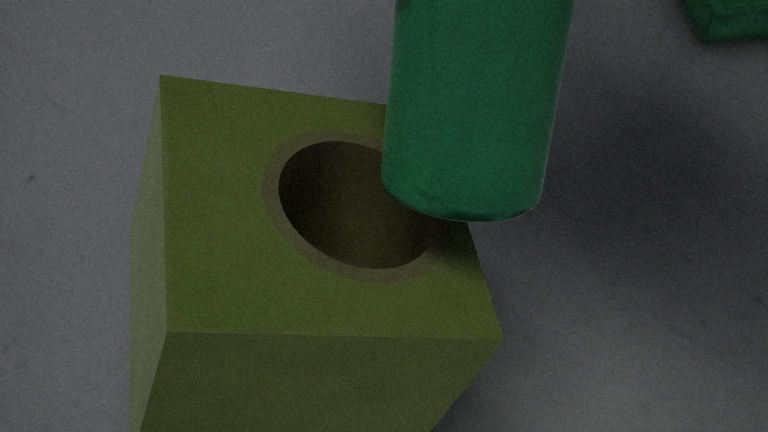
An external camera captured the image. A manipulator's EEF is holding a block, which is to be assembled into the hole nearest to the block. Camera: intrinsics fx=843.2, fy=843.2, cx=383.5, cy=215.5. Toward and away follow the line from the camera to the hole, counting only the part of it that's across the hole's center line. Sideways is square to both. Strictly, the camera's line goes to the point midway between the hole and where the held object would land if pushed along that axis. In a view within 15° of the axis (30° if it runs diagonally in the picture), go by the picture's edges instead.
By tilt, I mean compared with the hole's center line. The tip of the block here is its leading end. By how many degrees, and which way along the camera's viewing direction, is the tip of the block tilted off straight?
16.3° toward the camera
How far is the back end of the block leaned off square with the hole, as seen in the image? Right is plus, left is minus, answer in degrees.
-20.4°
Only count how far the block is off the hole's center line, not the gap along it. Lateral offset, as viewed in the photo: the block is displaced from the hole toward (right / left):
Right
